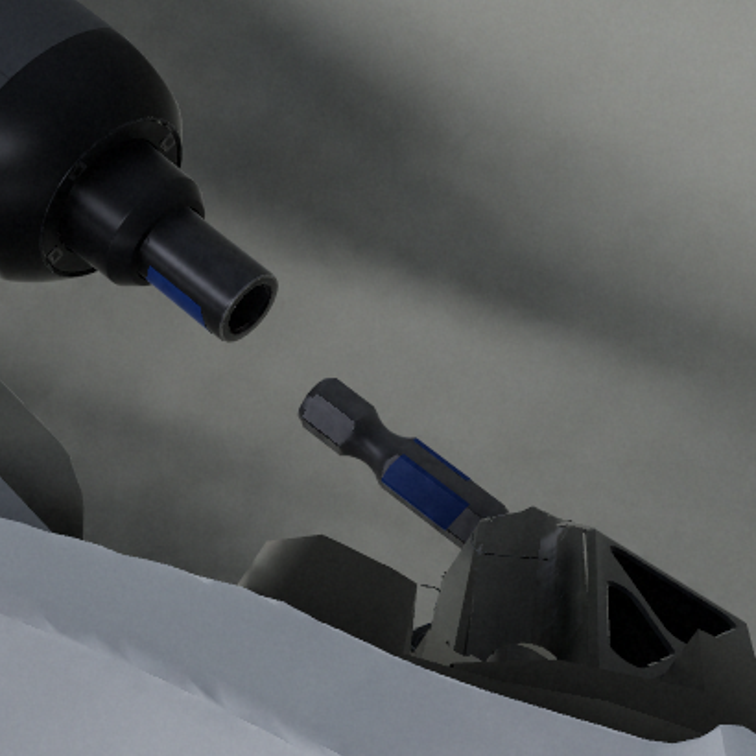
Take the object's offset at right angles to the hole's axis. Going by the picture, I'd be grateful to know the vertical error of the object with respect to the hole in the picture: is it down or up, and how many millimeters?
Down, 3.4 mm

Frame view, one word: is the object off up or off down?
down

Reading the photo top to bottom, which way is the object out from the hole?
Toward the bottom

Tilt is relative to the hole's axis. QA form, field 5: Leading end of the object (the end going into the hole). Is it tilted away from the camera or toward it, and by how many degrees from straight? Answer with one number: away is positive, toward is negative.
-6°

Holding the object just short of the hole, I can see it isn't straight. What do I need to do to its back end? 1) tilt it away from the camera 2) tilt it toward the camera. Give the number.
2

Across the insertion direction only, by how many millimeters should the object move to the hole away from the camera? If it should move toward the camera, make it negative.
+3.1 mm

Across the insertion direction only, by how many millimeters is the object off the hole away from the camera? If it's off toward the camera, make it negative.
-3.1 mm

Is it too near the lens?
Yes
